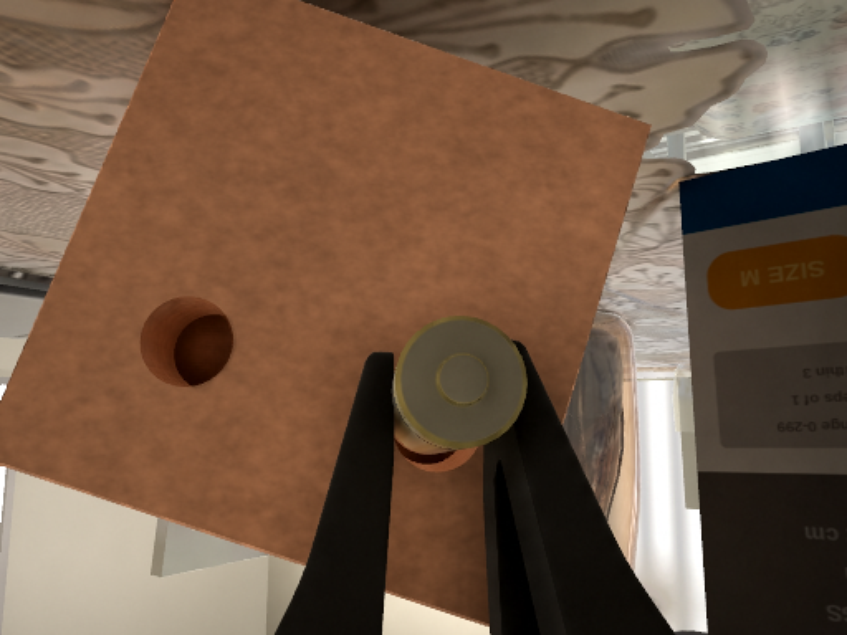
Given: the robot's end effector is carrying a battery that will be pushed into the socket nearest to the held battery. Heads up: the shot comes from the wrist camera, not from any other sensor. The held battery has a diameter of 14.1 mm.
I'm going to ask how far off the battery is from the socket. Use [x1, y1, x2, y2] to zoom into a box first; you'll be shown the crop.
[350, 310, 530, 490]
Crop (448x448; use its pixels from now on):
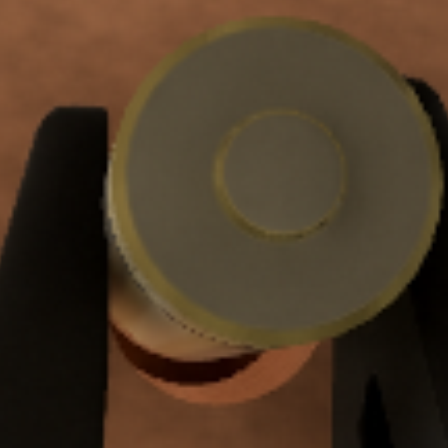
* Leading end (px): (191, 257)
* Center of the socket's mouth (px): (217, 290)
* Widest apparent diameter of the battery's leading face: 206 px
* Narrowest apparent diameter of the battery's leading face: 202 px
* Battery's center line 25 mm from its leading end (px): (226, 225)
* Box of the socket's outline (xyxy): [105, 178, 328, 404]
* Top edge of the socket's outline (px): (217, 177)
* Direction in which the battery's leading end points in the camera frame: [-0.07, 0.20, 0.98]
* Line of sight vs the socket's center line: 6°
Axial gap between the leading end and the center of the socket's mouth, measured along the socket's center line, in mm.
Unclear when looking along the axis: about 0 to 6 mm. A side view would settle it.
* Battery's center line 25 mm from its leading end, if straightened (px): (229, 253)
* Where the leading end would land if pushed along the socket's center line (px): (187, 258)
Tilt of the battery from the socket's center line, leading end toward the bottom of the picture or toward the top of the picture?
Down
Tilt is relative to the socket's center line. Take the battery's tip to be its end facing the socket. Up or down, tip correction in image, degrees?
Up 4°
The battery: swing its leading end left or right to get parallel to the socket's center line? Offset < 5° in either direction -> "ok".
ok
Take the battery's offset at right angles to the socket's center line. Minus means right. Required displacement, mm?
-2.2 mm
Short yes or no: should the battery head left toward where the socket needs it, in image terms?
No
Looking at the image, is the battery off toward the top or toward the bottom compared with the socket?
It's off toward the top of the image.
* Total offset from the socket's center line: 3.1 mm
